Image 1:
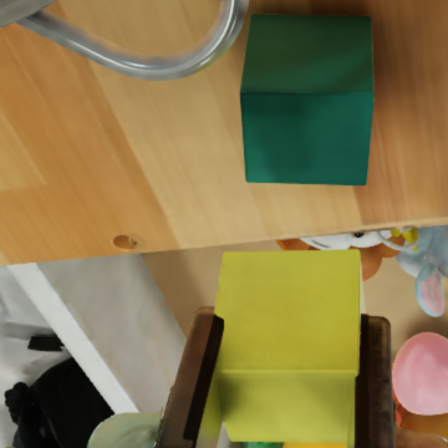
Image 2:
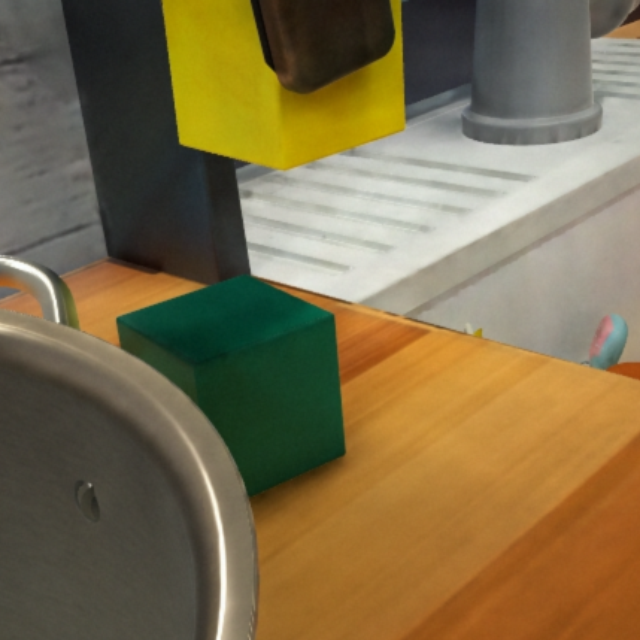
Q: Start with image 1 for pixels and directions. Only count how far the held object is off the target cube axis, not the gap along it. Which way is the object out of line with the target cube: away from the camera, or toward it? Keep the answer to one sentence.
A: It is out of line away from the camera.

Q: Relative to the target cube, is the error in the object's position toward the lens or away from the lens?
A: Away from the lens

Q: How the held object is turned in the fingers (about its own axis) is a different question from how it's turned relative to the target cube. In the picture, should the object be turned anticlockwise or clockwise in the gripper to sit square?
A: clockwise

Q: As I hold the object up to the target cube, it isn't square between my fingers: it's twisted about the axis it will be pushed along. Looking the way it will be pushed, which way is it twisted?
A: Counterclockwise

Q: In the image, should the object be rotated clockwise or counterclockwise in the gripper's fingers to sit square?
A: clockwise

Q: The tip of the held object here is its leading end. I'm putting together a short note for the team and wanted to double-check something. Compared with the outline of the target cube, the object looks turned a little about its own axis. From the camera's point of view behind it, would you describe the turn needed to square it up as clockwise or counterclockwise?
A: Clockwise
